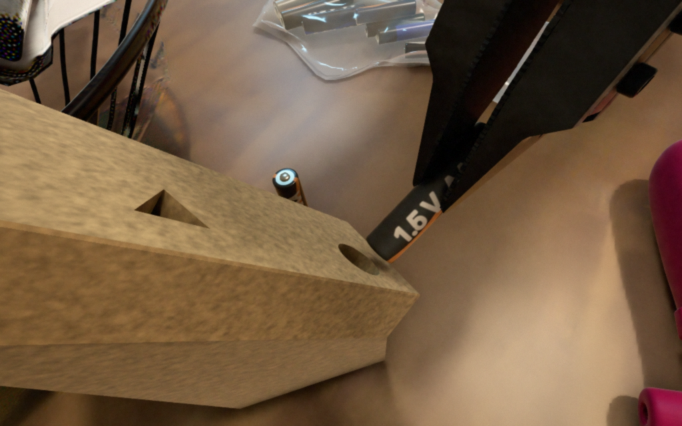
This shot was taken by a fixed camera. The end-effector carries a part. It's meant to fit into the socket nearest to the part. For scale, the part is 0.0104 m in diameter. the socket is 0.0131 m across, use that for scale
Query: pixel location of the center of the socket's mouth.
[358, 259]

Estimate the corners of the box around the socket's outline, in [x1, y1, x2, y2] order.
[338, 243, 379, 275]

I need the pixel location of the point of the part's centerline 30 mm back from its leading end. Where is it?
[454, 172]

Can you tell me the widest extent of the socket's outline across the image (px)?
50 px

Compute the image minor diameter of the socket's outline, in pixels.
14 px

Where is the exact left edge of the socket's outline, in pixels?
[339, 244]

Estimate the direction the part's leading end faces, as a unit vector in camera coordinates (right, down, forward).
[-0.67, 0.72, 0.16]

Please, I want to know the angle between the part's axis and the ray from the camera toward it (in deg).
80°

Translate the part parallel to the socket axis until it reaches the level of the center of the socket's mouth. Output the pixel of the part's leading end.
[371, 260]

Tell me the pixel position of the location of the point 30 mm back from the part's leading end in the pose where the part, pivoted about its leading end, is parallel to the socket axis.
[442, 162]

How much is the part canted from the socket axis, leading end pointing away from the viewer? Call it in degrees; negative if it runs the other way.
-4

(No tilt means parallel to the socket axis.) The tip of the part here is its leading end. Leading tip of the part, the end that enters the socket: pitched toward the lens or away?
Toward the lens

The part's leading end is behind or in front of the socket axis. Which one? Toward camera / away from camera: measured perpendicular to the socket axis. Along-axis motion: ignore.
Behind

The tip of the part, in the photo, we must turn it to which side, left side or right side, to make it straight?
right

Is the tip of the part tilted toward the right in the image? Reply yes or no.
no
